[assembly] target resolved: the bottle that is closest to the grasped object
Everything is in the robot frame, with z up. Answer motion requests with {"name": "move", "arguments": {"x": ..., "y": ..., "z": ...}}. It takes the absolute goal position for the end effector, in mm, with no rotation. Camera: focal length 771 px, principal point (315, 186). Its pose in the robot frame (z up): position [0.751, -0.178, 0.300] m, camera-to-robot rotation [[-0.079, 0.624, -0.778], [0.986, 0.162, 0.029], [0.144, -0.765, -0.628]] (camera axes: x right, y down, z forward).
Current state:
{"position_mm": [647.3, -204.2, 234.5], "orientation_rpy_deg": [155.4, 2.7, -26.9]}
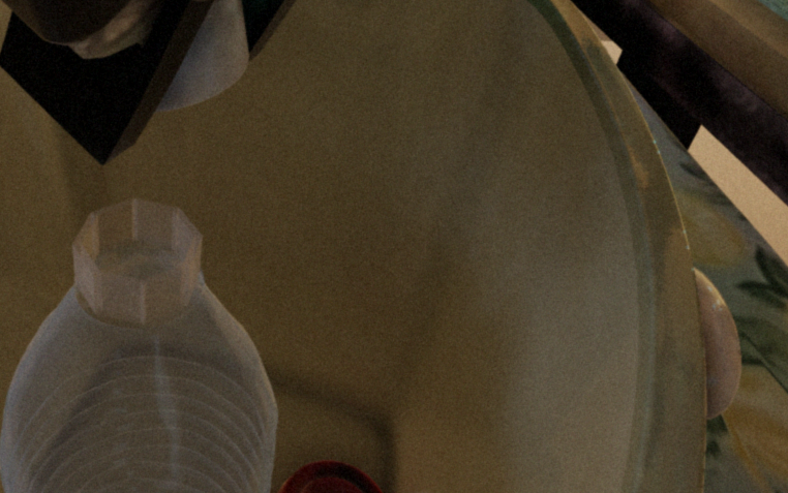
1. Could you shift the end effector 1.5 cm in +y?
{"name": "move", "arguments": {"x": 647.3, "y": -189.2, "z": 234.5}}
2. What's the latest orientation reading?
[155.4, 2.7, -26.9]
